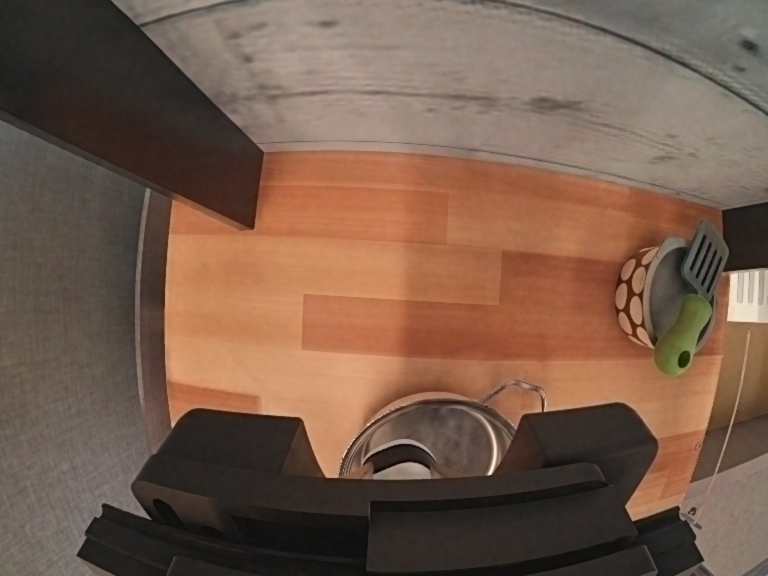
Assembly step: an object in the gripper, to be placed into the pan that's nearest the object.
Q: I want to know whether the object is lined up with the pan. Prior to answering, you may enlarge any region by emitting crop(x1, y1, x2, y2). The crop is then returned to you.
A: crop(230, 146, 660, 576)
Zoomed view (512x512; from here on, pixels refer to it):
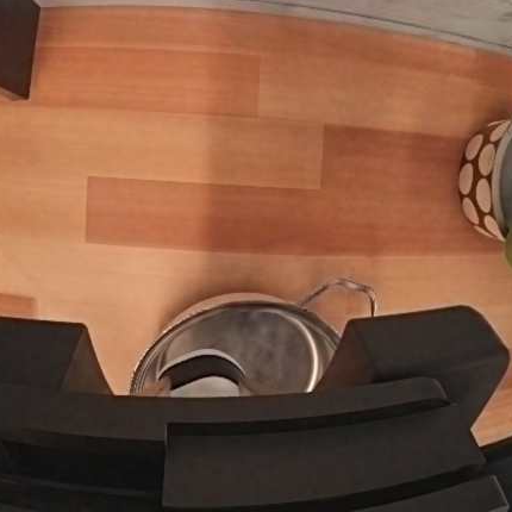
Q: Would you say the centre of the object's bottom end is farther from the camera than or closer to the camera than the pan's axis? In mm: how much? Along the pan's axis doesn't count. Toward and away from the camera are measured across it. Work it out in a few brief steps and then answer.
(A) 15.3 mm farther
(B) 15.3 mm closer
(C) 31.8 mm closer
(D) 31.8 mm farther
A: Leading end at (201,385), pan at (245,407)
Gap along the axis ≈ 2.0 mm
Pushed straight in, it lands at (201,383)
Its miss has a component of 30.2 px closer to the camera
Scale that way ≈ 1.97 px/mm
Offset = 30.2 / 1.97 = 15.3 mm
Answer: B
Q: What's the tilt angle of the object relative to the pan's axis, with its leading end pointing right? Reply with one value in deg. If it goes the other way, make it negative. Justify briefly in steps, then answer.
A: Leading end at (201,385)
10 mm back along its center line: (202,397)
If it were straight, that would be at (202,398)
The difference has a component of 0.4 px right
At about 2.66 px/mm, that's 0.4 / 2.66 = 0.2 mm
Its rear end leans asin(0.2 / 10) = 1° that way, so its leading end points left
Answer: -1
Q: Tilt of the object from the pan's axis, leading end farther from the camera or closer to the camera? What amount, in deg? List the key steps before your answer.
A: If it were straight, the object would be seen about 31° from end-on
It's seen about 28° from end-on
Its rear end leans 31 - 28 = 3° closer to the camera, so its leading end points farther from the camera
Answer: Farther, 3°
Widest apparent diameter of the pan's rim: 227 px
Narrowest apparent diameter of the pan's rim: 180 px
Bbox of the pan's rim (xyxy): [129, 302, 355, 486]
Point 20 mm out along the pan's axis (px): (251,435)
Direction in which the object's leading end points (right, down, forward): [0.01, 0.02, 1.00]
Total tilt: 4°
